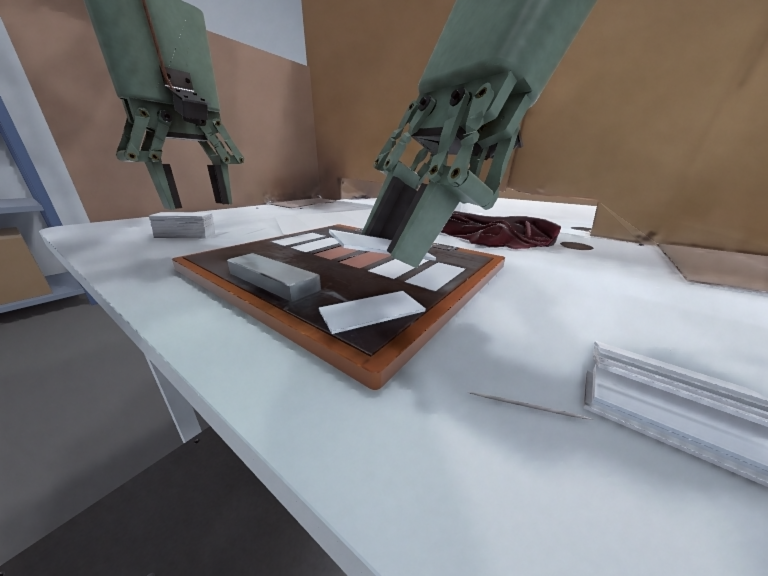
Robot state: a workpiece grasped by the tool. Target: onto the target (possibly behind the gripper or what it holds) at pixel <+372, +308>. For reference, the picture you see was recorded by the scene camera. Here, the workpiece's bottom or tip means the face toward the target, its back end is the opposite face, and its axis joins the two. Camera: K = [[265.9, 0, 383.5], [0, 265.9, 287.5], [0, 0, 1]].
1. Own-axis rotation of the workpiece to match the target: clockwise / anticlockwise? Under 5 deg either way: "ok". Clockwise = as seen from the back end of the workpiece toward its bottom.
ok
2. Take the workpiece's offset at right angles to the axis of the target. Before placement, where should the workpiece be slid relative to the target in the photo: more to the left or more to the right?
It should be slid more to the left.
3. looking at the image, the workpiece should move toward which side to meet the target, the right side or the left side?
the left side
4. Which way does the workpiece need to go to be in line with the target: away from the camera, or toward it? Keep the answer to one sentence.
It needs to go toward the camera.
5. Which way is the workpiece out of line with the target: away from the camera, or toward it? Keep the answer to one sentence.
It is out of line away from the camera.
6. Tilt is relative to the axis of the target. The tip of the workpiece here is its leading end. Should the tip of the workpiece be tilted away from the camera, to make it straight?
Yes
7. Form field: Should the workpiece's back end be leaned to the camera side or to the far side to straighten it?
The back end should be leaned 3° to the camera side.
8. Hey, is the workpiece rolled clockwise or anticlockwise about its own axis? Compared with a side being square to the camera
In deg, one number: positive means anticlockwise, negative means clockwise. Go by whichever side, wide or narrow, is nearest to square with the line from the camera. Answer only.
30
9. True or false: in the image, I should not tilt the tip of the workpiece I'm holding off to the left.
True
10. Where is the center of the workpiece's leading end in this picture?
(383, 246)
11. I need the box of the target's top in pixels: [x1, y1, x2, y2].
[318, 290, 426, 331]
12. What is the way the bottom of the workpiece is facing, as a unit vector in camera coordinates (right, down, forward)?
[-0.26, 0.90, 0.36]
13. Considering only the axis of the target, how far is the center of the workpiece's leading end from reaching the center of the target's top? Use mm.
45.1 mm
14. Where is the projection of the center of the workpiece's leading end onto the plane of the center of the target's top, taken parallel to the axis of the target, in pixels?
(382, 300)
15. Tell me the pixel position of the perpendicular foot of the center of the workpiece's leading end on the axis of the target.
(372, 251)
